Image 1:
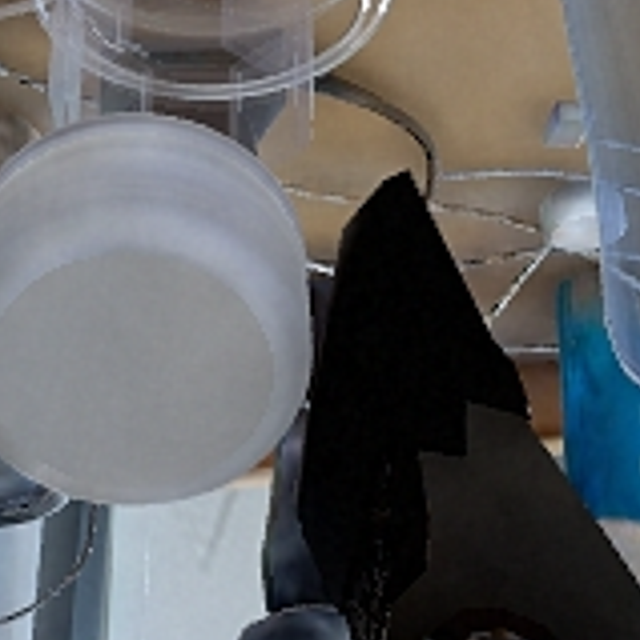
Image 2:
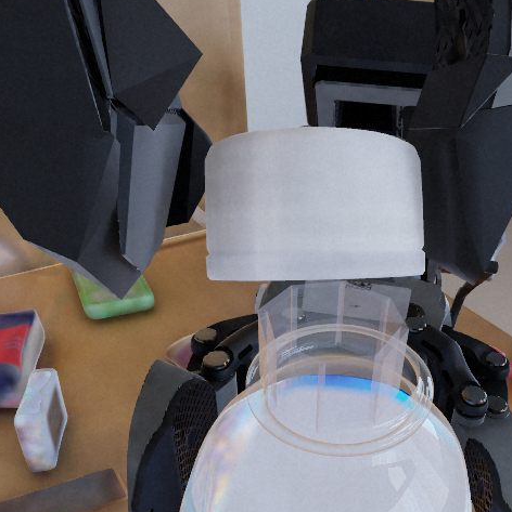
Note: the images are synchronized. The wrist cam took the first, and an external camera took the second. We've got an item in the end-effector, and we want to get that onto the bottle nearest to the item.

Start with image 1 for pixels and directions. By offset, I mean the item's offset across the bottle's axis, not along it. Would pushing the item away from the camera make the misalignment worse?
Yes

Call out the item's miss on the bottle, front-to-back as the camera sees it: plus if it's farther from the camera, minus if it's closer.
+5.6 mm

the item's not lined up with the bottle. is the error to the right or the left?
to the left

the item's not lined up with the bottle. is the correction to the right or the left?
to the right

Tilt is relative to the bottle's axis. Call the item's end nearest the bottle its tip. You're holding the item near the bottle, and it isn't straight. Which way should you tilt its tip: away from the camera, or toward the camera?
toward

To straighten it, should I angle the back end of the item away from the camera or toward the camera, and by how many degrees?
Away from the camera, 29 degrees
